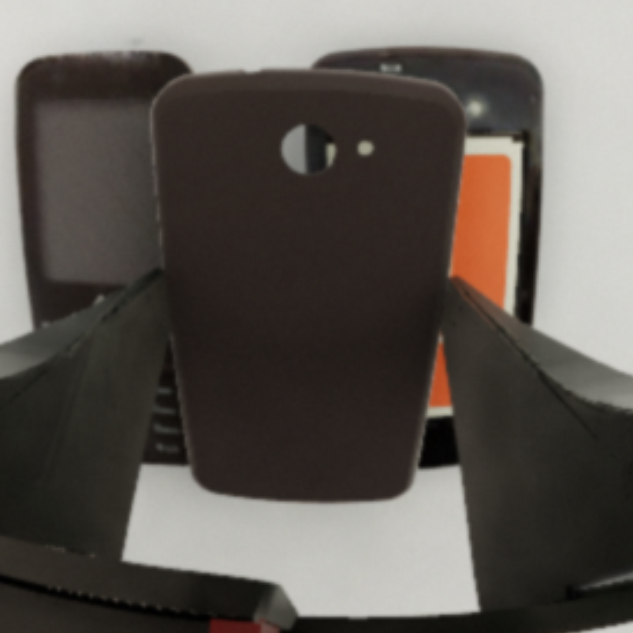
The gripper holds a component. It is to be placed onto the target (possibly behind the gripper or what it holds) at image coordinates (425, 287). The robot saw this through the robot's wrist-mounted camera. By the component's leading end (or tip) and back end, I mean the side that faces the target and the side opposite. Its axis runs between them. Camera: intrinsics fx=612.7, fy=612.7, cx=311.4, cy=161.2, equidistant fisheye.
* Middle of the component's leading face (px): [304, 327]
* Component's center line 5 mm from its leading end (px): [304, 339]
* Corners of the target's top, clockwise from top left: [326, 134], [524, 132], [505, 413], [329, 422]
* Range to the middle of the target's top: 17.6 cm
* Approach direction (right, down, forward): [0.01, -0.13, 0.99]
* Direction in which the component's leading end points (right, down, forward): [0.03, -0.35, 0.94]
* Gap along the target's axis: 0.018 m
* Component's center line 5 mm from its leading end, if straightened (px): [304, 335]
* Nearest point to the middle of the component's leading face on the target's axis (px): [436, 310]
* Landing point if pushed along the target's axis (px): [306, 303]

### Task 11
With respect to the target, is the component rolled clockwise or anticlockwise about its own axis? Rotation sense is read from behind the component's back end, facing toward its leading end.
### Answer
Clockwise

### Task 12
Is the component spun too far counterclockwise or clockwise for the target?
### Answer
Clockwise

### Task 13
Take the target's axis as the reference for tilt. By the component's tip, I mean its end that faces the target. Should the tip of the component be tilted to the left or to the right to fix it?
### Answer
The tip should be tilted to the left.

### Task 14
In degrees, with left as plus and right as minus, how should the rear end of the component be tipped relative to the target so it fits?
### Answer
-4°

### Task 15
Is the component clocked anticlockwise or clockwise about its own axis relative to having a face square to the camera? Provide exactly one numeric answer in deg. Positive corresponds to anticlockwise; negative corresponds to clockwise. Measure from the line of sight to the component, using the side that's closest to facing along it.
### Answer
2

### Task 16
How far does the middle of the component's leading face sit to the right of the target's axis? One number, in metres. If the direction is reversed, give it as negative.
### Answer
-0.034

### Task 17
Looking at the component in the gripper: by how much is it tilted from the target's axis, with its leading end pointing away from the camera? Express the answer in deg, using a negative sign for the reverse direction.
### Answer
-12

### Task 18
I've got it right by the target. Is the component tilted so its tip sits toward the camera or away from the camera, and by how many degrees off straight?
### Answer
Tip toward the camera, 12°
